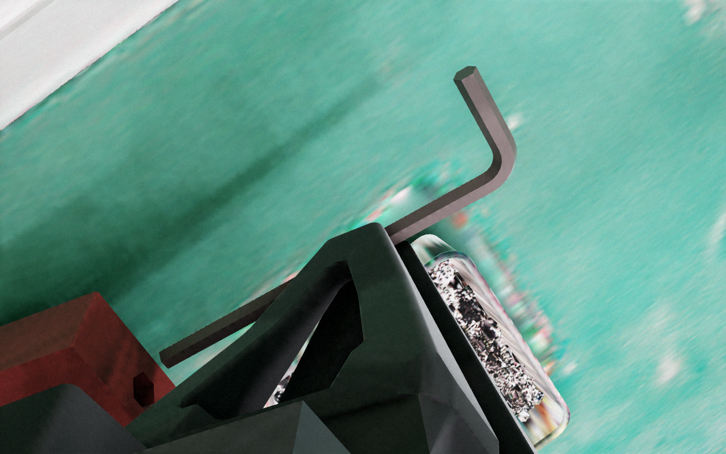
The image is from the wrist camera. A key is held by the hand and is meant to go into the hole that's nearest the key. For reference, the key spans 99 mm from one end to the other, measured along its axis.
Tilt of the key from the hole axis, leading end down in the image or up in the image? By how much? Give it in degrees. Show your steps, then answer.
Leading end at (165, 359)
50 mm back along its center line: (339, 263)
If it were straight, that would be at (350, 297)
The difference has a component of 35.8 px up in the image
At about 4.31 px/mm, that's 35.8 / 4.31 = 8.3 mm
Its back end leans asin(8.3 / 50) = 10° that way, so its leading end points down in the image
So: Down, 10°
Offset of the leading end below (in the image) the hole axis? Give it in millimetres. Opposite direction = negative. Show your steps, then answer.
Leading end at (165, 359), hole at (143, 390)
Gap along the axis ≈ 7.0 mm
Pushed straight in, it lands at (141, 367)
Its miss has a component of 23.1 px up in the image
Scale that way ≈ 4.08 px/mm
Offset = 23.1 / 4.08 = 5.7 mm
So: -5.7
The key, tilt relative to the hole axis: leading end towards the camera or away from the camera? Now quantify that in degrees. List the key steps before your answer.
If it were straight, the key would be seen about 59° from end-on
It's seen about 62° from end-on
Its back end leans 62 - 59 = 3° away from the camera, so its leading end points towards the camera
So: Towards, 3°
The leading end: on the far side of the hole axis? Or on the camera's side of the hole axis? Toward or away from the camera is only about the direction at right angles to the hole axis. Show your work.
Leading end at (165, 359), hole at (143, 390)
Gap along the axis ≈ 7.0 mm
Pushed straight in, it lands at (141, 367)
Its miss has a component of 4.6 px away from the camera
Scale that way ≈ 2.31 px/mm
Offset = 4.6 / 2.31 = 2.0 mm
So: Far side
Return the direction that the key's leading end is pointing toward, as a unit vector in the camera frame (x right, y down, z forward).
[-0.86, 0.48, 0.18]
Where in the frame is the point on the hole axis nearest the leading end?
(168, 382)
